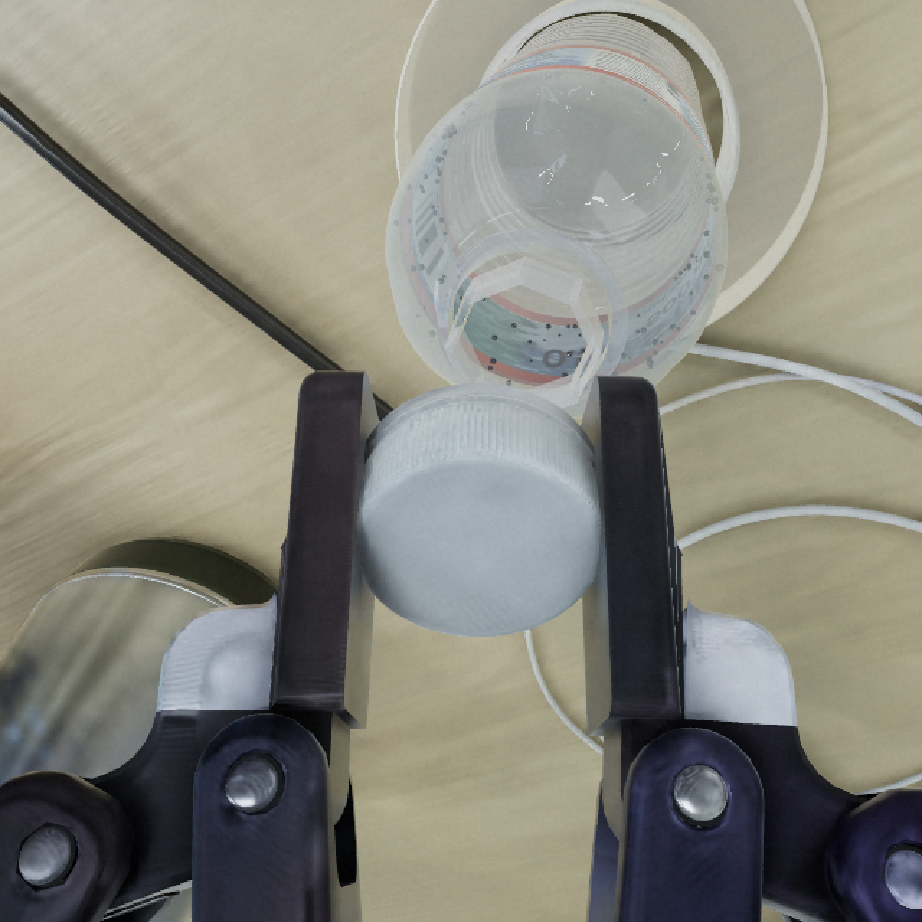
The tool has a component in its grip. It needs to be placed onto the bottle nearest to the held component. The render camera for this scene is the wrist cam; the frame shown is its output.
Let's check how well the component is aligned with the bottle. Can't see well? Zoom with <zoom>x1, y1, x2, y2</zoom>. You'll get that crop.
<zoom>190, 200, 690, 700</zoom>
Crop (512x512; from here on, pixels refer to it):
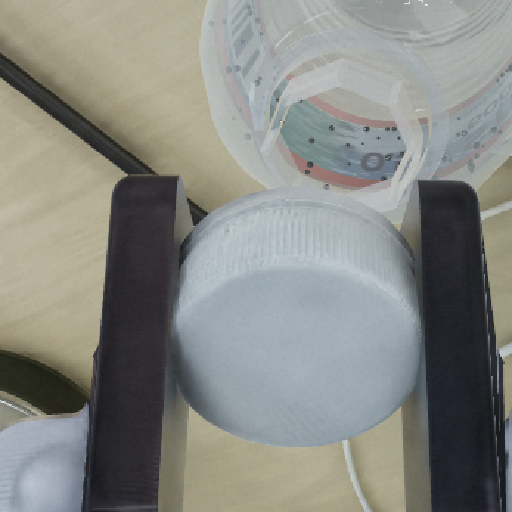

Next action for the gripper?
Swing the component's back end 11° to the left and 4° nearer to the camera, pivoting on its leading end. Move the component 2 mm nearer to the camera. Then push it straight on.
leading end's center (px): (295, 291)
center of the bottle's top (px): (338, 154)
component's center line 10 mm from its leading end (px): (294, 350)
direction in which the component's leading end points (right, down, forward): [0.02, -0.61, 0.80]
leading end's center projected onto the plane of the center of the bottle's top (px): (334, 169)
